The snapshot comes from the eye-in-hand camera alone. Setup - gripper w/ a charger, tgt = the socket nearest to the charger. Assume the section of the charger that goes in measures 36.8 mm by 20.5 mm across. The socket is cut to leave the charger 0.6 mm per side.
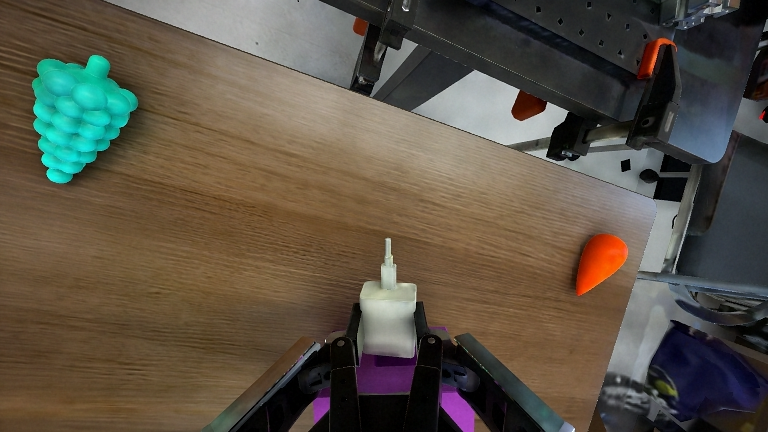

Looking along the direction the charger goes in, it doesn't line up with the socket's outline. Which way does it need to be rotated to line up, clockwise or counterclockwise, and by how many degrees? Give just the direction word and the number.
counterclockwise 9.6

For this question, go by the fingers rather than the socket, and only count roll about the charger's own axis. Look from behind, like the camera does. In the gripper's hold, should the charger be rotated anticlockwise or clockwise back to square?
It should be rotated anticlockwise by 6.5 degrees.

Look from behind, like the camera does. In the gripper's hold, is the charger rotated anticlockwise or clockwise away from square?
It's rotated clockwise by 6.5 degrees.

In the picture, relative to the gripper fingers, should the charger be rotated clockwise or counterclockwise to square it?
It should be rotated counterclockwise.

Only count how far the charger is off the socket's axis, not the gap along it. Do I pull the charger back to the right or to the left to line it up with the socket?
right

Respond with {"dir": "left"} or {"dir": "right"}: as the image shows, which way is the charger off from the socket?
{"dir": "left"}

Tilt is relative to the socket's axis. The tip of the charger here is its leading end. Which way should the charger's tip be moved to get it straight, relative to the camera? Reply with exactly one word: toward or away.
toward

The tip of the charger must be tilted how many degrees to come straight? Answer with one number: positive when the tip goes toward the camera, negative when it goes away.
+13.1°
